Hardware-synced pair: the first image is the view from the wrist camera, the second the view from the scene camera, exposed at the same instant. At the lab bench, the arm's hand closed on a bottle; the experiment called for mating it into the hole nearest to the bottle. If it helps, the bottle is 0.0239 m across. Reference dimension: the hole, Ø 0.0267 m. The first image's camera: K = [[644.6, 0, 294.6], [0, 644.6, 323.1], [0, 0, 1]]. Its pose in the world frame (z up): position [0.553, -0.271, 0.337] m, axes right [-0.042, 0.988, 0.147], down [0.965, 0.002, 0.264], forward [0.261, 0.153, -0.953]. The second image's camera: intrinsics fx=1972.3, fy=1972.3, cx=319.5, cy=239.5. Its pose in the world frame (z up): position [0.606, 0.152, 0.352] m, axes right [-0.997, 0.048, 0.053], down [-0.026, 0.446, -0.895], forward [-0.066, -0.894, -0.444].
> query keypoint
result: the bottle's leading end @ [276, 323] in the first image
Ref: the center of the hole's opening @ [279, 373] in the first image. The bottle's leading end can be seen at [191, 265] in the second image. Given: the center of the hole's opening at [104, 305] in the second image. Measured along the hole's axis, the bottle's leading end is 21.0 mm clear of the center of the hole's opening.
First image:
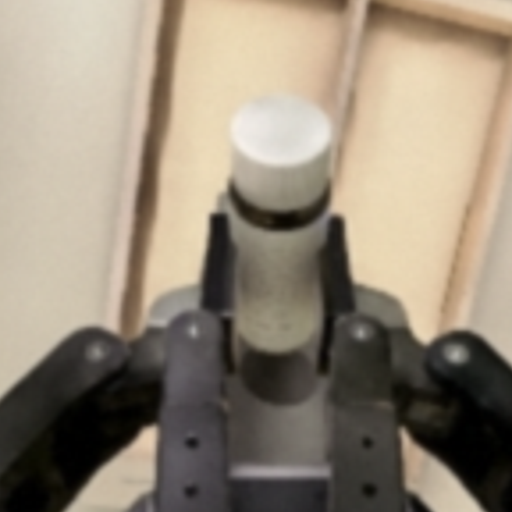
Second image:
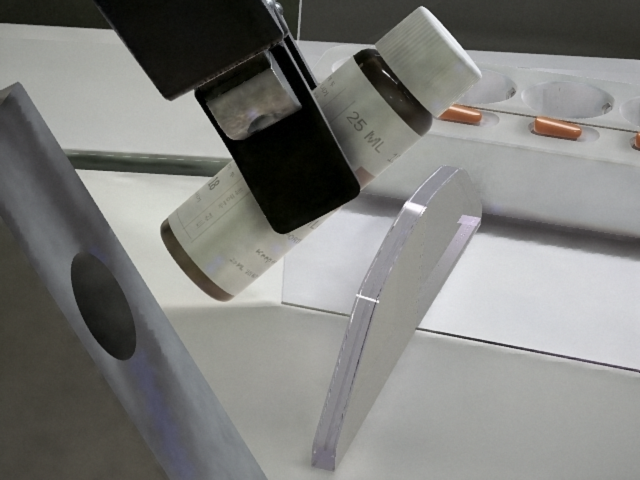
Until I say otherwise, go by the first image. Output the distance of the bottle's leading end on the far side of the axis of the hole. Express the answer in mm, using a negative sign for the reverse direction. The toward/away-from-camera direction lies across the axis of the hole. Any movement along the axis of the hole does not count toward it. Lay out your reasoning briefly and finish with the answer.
The first image: leading end at [276, 323], hole at [279, 373]
The second image: leading end at [191, 265], hole at [104, 305]
Let g be the gap along the axis, d the offset away from the first image's camera, and s the offset to the right in the first image
s ≈ -6.1 mm
In the first image it looks 14.0 mm out along the axis: 0.65 g + 0.76 d + 0.02 s = 14.0
In the second image it looks 21.7 mm out along the axis: 0.92 g + 0.04 d - 0.4 s = 21.7
Solving: g = 20.9 mm, d = 0.7 mm
Final answer: 0.7
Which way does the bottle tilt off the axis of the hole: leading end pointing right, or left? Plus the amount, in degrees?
right, 8°
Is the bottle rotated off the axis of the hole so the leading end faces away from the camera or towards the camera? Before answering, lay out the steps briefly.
Leading end at [276, 323]
50 mm back along its center line: [279, 216]
If it were straight, that would be at [320, 190]
The difference has a component of 30.5 px towards the camera
At about 2.34 px/mm, that's 30.5 / 2.34 = 13.0 mm
Its rear end leans asin(13.0 / 50) = 15° that way, so its leading end points away from the camera
Final answer: away
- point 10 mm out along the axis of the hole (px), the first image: [286, 353]
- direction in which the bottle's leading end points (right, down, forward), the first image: [-0.04, 0.51, 0.86]
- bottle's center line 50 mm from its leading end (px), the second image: [357, 122]
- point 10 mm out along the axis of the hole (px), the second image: [141, 288]
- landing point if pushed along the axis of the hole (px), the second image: [113, 301]
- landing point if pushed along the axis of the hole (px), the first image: [261, 365]
